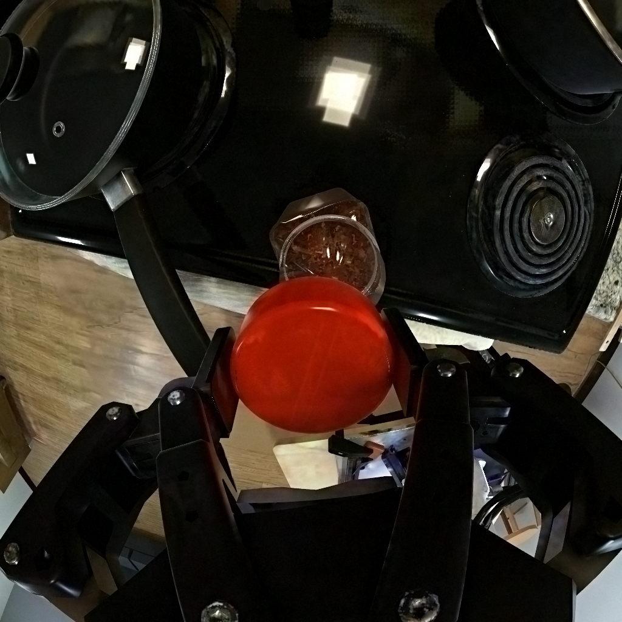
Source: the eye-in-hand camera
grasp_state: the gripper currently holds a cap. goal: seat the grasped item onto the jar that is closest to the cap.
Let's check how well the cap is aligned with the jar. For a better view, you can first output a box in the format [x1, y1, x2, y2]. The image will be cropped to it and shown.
[180, 150, 480, 450]
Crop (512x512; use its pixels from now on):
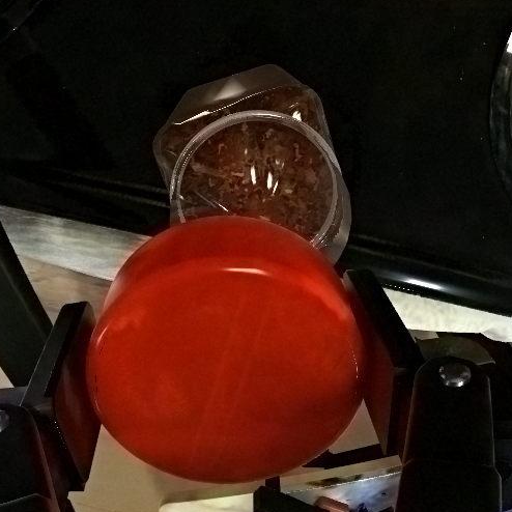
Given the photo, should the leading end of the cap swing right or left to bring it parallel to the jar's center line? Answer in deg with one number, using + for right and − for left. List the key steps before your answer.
Leading end at (226, 333)
20 mm back along its center line: (225, 387)
If it were straight, that would be at (225, 388)
The difference has a component of 0.2 px left
At about 5.16 px/mm, that's 0.2 / 5.16 = 0.0 mm
Its tail end leans asin(0.0 / 20) = 0° that way
So: 0
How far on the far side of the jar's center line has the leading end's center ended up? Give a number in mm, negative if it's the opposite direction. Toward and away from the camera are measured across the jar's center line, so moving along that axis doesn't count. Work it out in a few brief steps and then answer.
Leading end at (226, 333), jar at (261, 221)
Gap along the axis ≈ 34.8 mm
Pushed straight on, it lands at (226, 266)
Its miss has a component of 42.7 px away from the camera
Scale that way ≈ 3.31 px/mm
Offset = 42.7 / 3.31 = 12.9 mm
So: 12.9
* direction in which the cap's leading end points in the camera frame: [0.01, -0.44, 0.90]
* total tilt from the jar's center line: 1°
